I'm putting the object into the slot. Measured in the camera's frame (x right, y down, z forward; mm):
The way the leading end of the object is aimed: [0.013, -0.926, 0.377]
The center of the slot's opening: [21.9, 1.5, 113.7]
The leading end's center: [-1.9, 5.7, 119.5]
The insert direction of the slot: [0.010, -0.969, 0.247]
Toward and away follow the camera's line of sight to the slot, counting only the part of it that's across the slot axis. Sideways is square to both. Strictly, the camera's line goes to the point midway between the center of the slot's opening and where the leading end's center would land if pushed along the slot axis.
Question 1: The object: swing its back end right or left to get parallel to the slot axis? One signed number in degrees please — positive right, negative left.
0

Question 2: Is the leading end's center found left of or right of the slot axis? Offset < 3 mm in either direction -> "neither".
Left

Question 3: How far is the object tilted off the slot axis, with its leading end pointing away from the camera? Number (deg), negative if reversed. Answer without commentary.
8

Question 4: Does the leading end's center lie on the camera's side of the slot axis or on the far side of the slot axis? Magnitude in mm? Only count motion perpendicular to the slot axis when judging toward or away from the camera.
Far side, 4.6 mm
